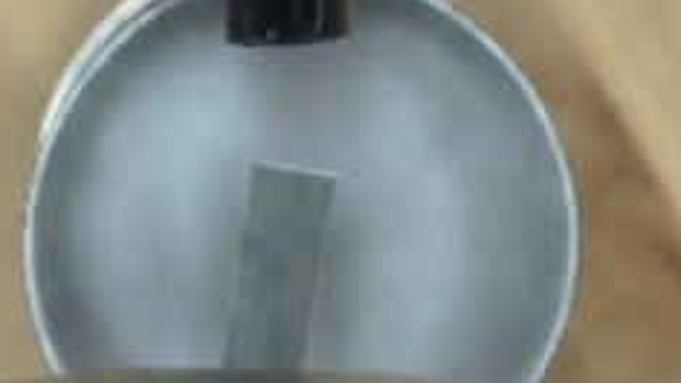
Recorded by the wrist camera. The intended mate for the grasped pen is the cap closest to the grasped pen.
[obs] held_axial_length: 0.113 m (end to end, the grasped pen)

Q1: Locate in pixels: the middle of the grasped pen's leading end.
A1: (294, 168)
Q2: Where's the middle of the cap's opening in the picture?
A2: (288, 42)
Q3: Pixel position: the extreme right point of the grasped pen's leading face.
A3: (337, 175)
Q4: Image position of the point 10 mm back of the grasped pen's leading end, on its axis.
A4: (279, 264)
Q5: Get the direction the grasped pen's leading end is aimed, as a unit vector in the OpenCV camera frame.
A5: [0.15, -0.98, -0.16]
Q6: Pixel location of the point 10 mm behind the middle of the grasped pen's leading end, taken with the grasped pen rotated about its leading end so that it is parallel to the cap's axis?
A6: (299, 265)
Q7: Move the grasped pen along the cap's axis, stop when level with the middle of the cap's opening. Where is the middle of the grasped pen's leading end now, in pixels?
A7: (288, 42)
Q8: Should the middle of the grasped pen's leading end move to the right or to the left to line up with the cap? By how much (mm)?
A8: 0.0 mm
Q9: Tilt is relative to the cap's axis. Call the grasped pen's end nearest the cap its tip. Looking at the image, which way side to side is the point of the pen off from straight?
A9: Right
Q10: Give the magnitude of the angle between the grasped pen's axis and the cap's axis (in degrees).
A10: 12 degrees
